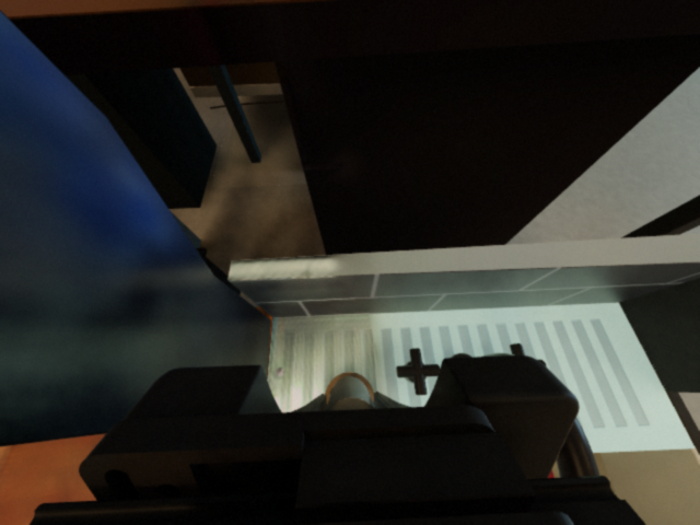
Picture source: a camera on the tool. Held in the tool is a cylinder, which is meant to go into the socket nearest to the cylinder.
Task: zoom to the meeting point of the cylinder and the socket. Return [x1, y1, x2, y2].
[290, 360, 400, 470]
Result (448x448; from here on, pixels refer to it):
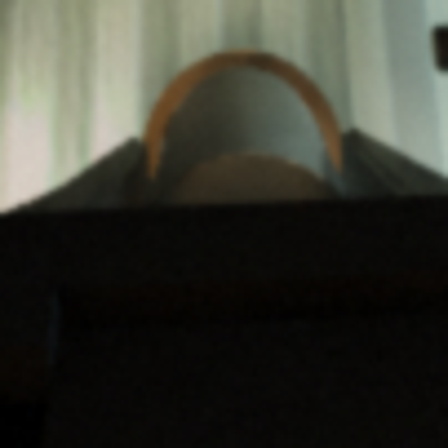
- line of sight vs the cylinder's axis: 9.5°
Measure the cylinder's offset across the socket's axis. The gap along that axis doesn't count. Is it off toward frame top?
Yes
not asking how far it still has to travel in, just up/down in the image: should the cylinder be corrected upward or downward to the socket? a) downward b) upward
a
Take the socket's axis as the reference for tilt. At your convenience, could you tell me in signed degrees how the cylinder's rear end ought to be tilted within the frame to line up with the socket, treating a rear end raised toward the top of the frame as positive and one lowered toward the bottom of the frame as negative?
+7.2°
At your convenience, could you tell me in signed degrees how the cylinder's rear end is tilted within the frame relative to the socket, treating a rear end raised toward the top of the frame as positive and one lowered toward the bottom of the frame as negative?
-7.2°
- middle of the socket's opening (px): [242, 162]
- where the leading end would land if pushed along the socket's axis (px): [242, 148]
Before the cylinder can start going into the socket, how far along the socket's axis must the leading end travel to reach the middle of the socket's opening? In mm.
Unclear when looking along the axis: probably 0 to 12 mm. A side view would settle it.
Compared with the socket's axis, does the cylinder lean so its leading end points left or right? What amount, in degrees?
left, 1.4°
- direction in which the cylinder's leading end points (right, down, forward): [-0.01, 0.32, 0.95]
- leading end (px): [242, 149]
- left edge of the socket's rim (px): [158, 162]
